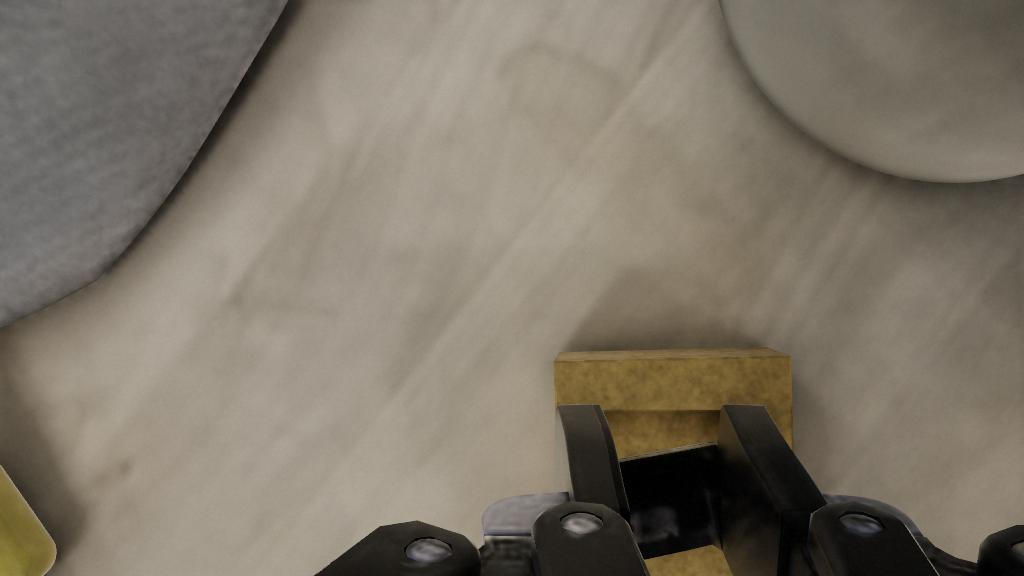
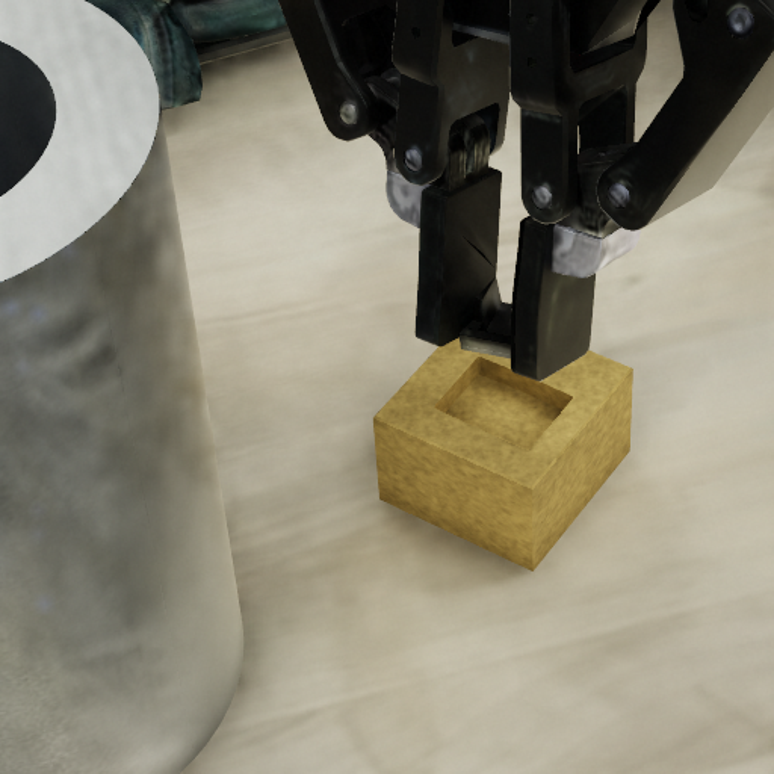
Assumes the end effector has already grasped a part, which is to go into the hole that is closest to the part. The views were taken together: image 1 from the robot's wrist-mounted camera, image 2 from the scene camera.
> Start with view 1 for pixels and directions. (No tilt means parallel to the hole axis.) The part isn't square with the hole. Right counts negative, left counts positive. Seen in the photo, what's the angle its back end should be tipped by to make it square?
7°

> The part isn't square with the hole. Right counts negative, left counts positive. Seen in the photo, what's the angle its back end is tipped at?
-7°

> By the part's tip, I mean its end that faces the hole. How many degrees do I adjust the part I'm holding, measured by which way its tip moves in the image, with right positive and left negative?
7°

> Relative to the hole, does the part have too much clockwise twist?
No.

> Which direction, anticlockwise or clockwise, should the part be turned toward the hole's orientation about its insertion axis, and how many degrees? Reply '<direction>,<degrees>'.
clockwise,10

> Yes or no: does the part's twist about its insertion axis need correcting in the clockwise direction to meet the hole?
Yes

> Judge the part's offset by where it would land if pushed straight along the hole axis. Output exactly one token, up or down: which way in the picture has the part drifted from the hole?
down

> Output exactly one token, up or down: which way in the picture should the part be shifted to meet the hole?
up

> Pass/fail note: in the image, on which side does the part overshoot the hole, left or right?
Left
